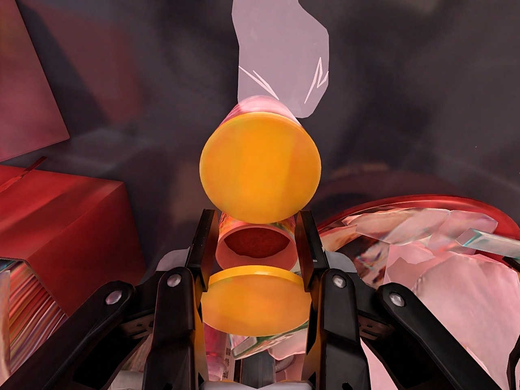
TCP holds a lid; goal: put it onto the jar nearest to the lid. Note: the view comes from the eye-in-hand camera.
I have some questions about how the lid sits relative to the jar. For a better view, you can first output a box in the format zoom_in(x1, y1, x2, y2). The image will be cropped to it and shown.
zoom_in(150, 160, 340, 350)
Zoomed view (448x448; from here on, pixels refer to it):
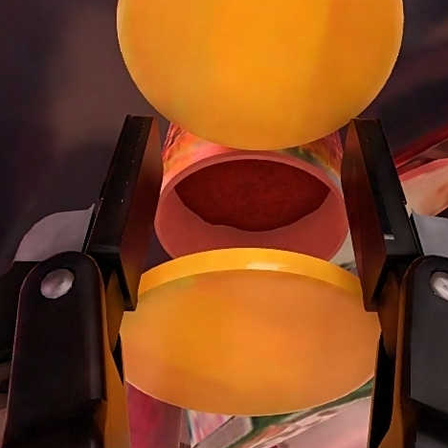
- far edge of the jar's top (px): (250, 286)
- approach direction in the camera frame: [0.00, -0.54, 0.84]
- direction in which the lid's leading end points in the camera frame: [-0.01, -0.54, 0.84]
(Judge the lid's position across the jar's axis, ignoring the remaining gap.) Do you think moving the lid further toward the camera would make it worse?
Yes
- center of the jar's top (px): (251, 228)
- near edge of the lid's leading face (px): (250, 247)
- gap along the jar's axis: 35.9 mm
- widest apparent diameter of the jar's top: 196 px
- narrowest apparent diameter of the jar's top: 131 px
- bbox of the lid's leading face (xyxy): [109, 248, 386, 397]
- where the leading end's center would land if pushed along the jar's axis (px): (251, 217)
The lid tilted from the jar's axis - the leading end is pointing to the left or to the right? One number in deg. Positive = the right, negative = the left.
-1
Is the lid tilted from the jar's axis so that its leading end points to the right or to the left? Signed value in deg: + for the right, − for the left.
-1
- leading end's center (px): (248, 335)
